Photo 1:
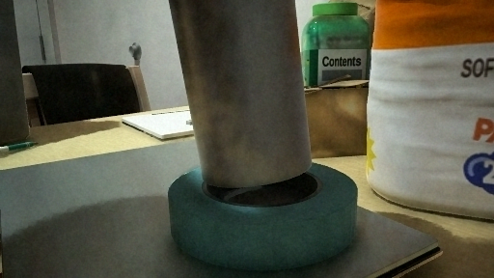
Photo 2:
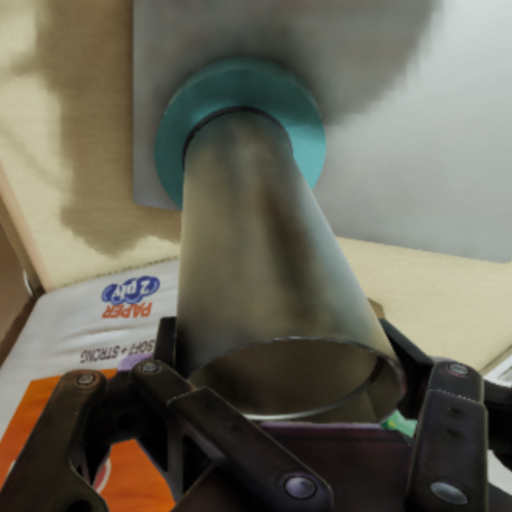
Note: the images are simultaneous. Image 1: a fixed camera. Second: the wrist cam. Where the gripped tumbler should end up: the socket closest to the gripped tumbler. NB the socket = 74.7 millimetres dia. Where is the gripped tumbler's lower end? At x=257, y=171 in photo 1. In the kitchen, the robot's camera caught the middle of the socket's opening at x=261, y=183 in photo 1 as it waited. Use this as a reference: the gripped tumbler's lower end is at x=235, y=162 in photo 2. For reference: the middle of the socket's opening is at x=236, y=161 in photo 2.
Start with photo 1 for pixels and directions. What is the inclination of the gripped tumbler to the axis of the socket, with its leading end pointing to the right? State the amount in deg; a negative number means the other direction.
+7
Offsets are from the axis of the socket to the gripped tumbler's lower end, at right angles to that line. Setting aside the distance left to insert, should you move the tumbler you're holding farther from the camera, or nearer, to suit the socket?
Farther
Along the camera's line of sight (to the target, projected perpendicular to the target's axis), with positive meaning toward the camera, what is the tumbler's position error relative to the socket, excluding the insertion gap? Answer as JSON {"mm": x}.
{"mm": 3}
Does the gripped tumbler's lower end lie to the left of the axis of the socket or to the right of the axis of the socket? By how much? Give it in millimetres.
left, 3 mm
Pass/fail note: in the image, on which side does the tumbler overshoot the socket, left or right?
Left
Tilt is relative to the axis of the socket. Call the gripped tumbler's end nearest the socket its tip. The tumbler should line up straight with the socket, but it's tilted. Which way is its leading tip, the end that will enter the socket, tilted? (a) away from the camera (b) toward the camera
b
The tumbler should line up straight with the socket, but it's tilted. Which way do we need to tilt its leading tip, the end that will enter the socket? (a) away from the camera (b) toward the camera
a
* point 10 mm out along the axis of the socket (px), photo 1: x=261, y=168
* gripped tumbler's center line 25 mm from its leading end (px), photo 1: x=251, y=134
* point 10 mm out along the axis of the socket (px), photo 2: x=235, y=168
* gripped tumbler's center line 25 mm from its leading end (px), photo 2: x=238, y=179
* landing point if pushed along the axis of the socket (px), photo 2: x=235, y=156
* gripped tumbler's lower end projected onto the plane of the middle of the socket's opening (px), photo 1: x=257, y=184
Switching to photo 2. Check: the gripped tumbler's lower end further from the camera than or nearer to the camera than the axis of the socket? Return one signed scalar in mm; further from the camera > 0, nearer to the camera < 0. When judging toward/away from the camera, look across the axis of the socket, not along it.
-4
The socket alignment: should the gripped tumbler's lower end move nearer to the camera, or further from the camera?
further
